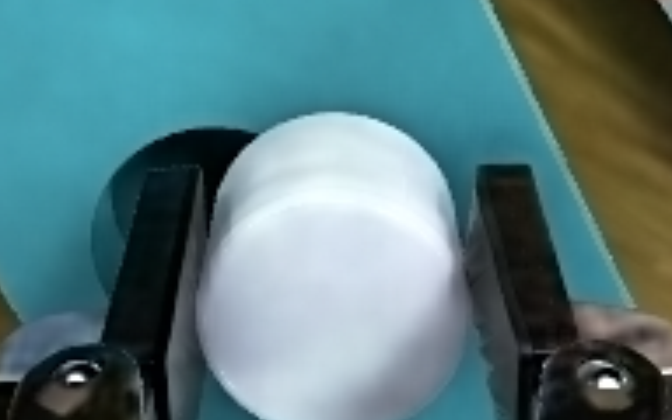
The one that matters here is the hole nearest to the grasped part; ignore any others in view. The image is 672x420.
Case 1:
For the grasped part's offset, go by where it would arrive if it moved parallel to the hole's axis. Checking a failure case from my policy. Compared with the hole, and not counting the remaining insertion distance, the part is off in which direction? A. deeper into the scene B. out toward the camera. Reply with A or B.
B
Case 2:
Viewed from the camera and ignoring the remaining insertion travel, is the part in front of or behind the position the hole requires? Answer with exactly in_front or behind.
in_front
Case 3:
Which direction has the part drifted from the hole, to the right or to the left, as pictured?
It has drifted to the right.
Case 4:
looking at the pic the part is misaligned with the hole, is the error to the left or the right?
to the right
